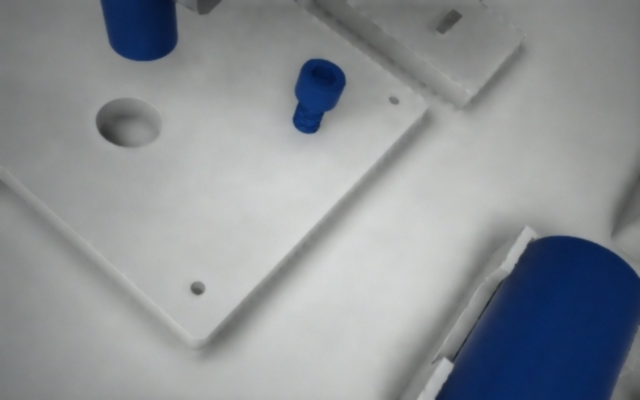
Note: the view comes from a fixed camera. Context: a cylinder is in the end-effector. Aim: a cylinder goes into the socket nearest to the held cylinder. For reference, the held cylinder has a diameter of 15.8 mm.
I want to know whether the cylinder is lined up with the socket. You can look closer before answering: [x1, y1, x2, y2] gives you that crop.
[0, 0, 260, 260]
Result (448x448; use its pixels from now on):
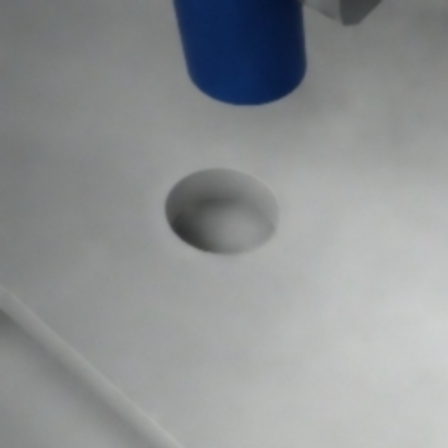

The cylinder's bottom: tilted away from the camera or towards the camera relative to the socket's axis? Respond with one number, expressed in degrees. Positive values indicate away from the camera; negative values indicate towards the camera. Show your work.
If it were straight, the cylinder would be seen about 46° from end-on
It's seen about 46° from end-on
Its top leans 46 - 46 = 0°
Answer: 0

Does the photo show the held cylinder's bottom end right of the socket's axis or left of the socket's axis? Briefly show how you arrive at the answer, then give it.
Bottom at [247, 65], socket at [223, 209]
Gap along the axis ≈ 25.5 mm
Pushed straight in, it lands at [245, 186]
Its miss has a component of 21.3 px right
Scale that way ≈ 6.71 px/mm
Offset = 21.3 / 6.71 = 3.2 mm
Answer: Right

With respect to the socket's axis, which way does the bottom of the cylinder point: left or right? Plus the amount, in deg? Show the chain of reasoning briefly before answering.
Bottom at [247, 65]
10 mm back along its center line: [239, 7]
If it were straight, that would be at [248, 8]
The difference has a component of 9.5 px left
At about 8.16 px/mm, that's 9.5 / 8.16 = 1.2 mm
Its top leans asin(1.2 / 10) = 7° that way, so its bottom points right
Answer: Right, 7 deg

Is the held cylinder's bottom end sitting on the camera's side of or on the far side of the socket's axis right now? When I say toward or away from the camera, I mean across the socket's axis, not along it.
Far side

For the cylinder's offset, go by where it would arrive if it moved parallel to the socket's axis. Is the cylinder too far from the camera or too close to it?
Too far from the camera, by 4.8 mm.

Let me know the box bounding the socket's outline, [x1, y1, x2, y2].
[166, 168, 279, 252]

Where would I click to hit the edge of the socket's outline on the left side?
[165, 206]

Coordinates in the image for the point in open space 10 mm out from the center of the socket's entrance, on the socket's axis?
[223, 166]

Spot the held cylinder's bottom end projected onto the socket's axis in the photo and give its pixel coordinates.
[222, 89]
